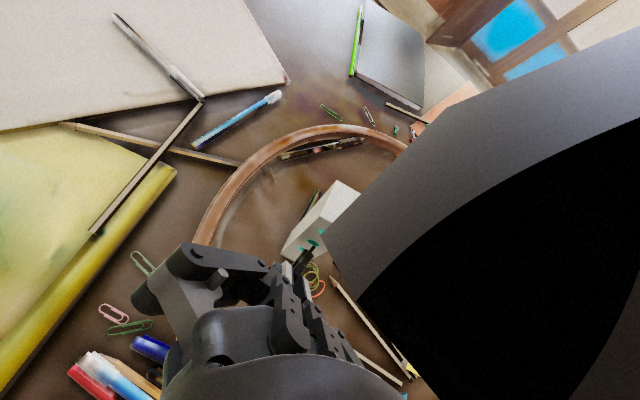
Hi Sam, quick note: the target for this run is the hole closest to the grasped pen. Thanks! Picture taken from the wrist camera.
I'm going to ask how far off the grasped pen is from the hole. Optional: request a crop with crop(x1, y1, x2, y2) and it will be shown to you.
crop(260, 230, 360, 330)
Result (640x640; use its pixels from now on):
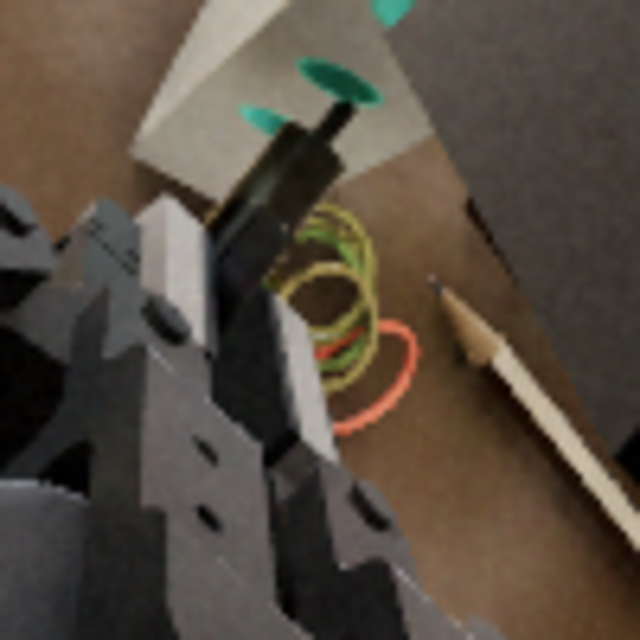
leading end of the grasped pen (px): (351, 100)
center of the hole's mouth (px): (339, 82)
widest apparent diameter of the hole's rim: 83 px
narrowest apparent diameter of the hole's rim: 25 px
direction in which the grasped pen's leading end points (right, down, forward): [0.59, -0.69, 0.42]
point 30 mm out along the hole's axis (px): (234, 310)
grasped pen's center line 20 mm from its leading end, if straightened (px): (283, 251)
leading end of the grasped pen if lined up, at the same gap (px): (332, 95)
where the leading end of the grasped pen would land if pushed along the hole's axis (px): (357, 86)
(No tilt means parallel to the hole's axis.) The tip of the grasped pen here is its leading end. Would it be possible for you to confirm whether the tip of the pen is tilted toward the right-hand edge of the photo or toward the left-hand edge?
It is tilted toward the right-hand edge.
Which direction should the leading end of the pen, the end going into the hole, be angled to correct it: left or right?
left
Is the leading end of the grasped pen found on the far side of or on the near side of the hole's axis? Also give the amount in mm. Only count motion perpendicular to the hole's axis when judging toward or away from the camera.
Can't tell exactly from this view: somewhere between 6 mm to the near side and 5 mm to the far side. A closer look or another angle would help.
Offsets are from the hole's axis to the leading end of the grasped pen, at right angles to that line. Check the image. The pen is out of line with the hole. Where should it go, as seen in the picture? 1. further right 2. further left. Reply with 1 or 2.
2
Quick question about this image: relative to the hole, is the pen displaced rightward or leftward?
It's displaced rightward.
